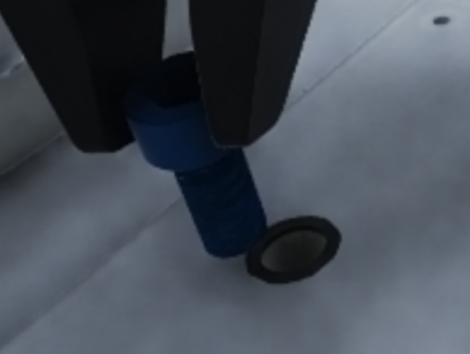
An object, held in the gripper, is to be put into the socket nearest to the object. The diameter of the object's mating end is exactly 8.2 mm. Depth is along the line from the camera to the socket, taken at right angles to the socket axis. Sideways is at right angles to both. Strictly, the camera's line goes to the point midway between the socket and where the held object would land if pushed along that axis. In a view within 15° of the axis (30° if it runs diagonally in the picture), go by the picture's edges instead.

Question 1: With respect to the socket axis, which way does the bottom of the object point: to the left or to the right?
right
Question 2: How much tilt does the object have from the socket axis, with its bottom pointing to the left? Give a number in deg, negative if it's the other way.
-4
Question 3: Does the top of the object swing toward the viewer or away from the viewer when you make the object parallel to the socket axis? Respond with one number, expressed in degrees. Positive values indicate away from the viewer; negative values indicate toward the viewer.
10
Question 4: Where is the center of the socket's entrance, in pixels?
[293, 248]
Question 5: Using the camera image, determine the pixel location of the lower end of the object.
[236, 234]
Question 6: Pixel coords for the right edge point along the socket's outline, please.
[325, 236]
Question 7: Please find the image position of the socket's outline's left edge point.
[260, 259]
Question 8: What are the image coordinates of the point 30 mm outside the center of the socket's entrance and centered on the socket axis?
[254, 64]
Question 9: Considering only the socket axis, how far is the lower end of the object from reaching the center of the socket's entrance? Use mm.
4.3 mm
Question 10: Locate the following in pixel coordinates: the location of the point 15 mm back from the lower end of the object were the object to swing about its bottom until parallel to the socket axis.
[215, 144]
